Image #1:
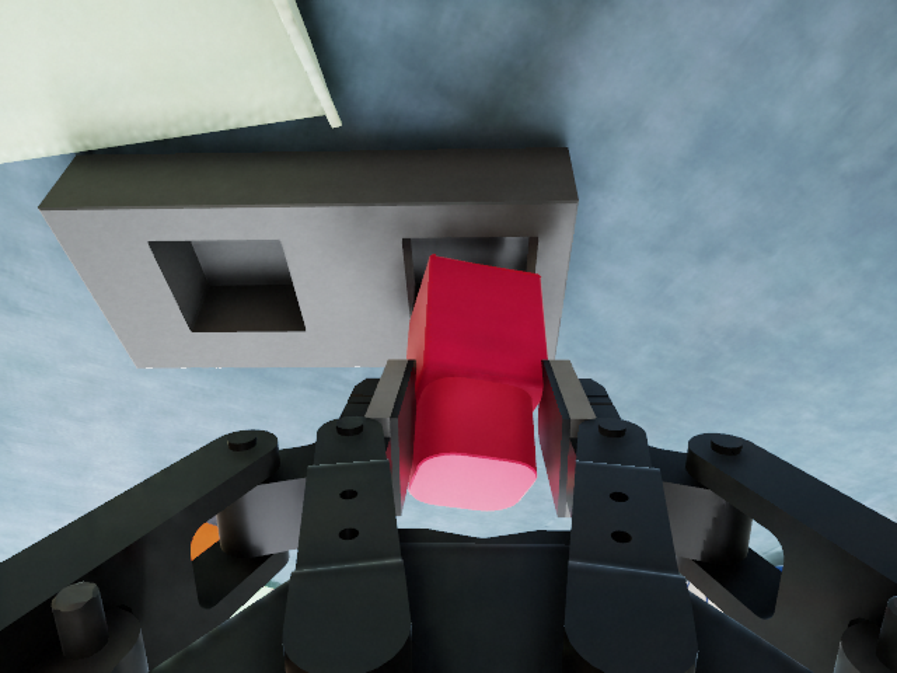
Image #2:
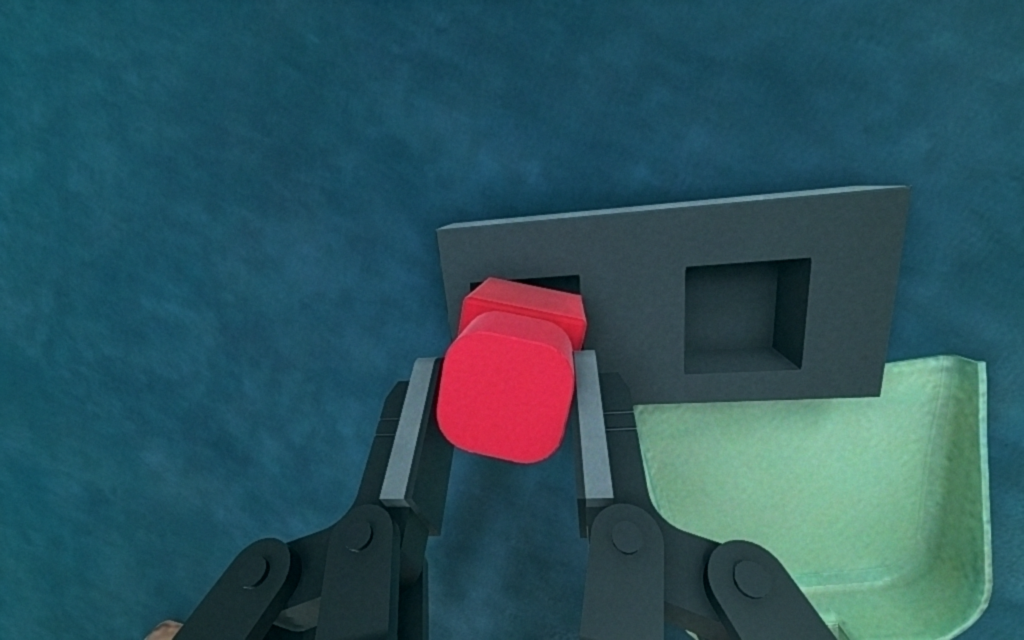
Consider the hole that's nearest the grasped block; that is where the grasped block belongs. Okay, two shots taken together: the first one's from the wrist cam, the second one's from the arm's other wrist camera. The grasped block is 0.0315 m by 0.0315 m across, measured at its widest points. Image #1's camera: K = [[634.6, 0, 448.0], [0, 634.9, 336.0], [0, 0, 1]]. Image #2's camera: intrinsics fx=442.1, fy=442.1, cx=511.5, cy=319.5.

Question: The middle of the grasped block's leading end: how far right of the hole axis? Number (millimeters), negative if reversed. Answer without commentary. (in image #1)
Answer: 0

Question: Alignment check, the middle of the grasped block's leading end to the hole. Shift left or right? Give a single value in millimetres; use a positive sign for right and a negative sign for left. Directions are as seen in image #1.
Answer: 0

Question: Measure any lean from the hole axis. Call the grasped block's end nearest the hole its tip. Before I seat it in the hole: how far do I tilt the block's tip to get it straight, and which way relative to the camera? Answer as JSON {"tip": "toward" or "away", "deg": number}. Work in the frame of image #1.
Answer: {"tip": "away", "deg": 4}
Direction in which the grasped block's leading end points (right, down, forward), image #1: [0.02, -0.78, 0.62]
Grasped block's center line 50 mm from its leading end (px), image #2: (507, 386)
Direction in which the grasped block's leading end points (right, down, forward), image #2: [0.11, -0.23, 0.97]
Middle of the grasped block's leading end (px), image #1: (471, 300)

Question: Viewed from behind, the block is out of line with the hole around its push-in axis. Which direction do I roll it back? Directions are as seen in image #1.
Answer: Counterclockwise
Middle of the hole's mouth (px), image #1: (470, 287)
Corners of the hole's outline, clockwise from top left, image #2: (469, 282), (579, 274), (585, 378), (482, 382)
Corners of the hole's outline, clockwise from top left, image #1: (401, 238), (538, 236), (529, 330), (411, 330)
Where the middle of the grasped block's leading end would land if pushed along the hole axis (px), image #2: (526, 327)
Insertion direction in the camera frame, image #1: [0.02, -0.74, 0.67]
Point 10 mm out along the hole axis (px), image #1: (470, 311)
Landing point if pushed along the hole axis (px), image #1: (471, 291)
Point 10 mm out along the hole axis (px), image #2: (525, 341)

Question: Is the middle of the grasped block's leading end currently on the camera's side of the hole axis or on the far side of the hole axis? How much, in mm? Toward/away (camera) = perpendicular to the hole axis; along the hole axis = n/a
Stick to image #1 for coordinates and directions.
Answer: Far side, 2 mm

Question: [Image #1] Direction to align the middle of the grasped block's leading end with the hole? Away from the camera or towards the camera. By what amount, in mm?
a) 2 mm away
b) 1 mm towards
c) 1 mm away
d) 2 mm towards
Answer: d
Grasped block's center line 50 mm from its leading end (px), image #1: (471, 455)
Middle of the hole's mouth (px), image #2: (528, 331)

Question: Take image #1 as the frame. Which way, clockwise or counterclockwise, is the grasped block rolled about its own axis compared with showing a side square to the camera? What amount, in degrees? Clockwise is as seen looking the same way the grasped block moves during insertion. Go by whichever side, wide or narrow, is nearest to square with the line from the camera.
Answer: Clockwise, 15 degrees

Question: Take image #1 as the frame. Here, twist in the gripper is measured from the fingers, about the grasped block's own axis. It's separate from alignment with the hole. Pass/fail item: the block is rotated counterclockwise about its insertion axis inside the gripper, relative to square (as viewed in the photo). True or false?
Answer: False
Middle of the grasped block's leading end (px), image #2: (525, 331)
